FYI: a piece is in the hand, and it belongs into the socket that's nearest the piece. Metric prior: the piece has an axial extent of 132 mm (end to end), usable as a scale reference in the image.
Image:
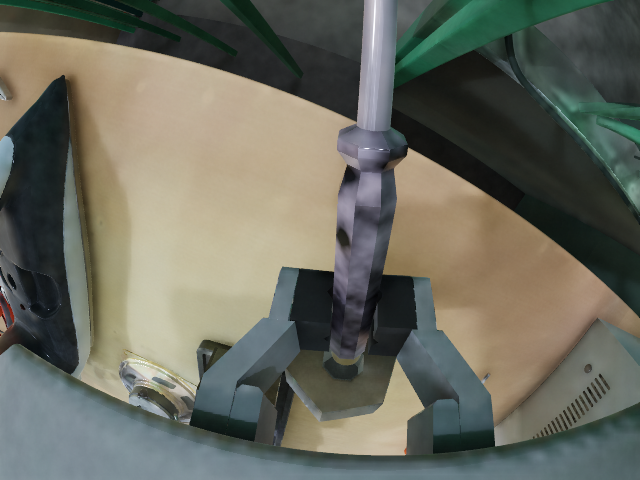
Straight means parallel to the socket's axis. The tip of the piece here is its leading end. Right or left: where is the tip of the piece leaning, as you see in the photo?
right

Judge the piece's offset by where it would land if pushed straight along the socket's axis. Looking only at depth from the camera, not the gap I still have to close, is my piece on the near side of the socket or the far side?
It's on the near side.

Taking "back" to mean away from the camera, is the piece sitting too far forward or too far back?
too far forward

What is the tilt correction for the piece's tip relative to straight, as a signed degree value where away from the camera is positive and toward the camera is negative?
+5°

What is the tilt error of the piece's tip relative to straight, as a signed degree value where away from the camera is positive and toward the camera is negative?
-5°

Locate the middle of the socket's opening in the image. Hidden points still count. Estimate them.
[343, 361]

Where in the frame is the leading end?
[346, 353]

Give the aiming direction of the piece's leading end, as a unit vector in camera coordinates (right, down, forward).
[0.00, 0.78, 0.63]

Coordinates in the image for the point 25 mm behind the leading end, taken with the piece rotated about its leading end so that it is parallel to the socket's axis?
[357, 317]
